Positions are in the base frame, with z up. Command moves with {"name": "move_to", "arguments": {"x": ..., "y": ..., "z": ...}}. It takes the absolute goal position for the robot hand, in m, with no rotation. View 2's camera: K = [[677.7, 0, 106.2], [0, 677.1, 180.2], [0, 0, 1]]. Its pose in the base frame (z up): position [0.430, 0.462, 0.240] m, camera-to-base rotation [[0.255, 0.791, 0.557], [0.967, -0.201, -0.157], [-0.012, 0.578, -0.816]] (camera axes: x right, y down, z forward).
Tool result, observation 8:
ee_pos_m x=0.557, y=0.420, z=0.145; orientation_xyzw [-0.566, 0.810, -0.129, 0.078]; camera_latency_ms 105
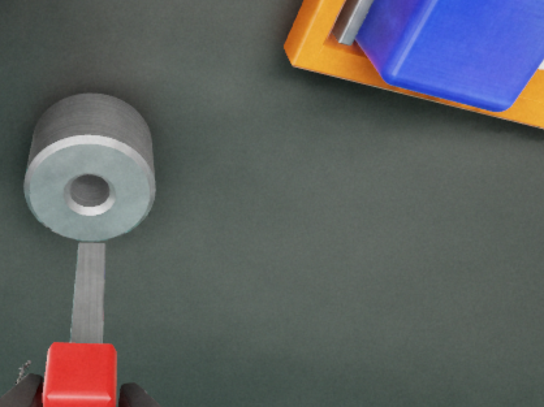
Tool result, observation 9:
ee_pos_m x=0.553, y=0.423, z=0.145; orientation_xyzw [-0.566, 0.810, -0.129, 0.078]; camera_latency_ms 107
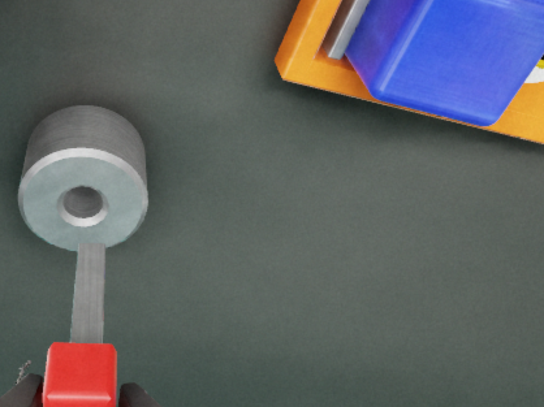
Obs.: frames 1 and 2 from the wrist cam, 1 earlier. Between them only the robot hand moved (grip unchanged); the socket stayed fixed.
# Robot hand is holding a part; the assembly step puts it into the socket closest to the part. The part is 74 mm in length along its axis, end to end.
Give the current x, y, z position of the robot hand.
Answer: x=0.553, y=0.423, z=0.145

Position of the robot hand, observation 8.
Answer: x=0.557, y=0.420, z=0.145
